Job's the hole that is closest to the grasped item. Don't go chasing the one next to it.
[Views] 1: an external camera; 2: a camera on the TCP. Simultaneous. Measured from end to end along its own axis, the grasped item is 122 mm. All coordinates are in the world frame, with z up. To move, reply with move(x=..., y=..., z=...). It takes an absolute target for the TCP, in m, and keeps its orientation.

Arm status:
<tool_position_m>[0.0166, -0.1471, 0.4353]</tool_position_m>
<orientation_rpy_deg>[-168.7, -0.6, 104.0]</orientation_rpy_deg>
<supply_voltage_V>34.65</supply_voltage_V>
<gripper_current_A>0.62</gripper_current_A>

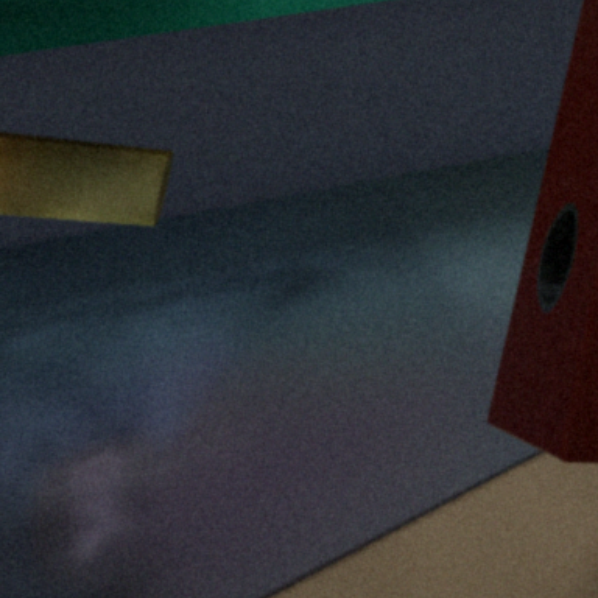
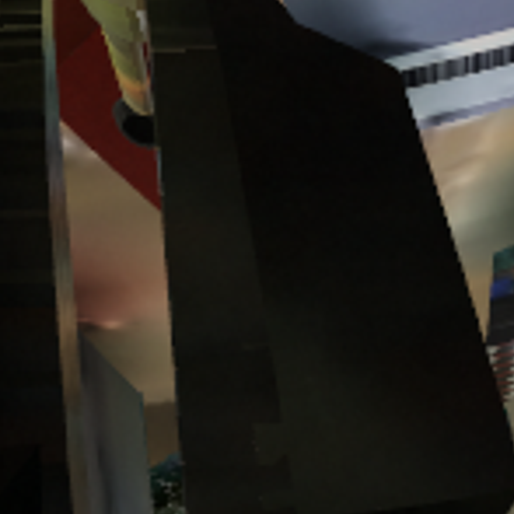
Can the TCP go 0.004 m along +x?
move(x=0.0206, y=-0.1471, z=0.4353)
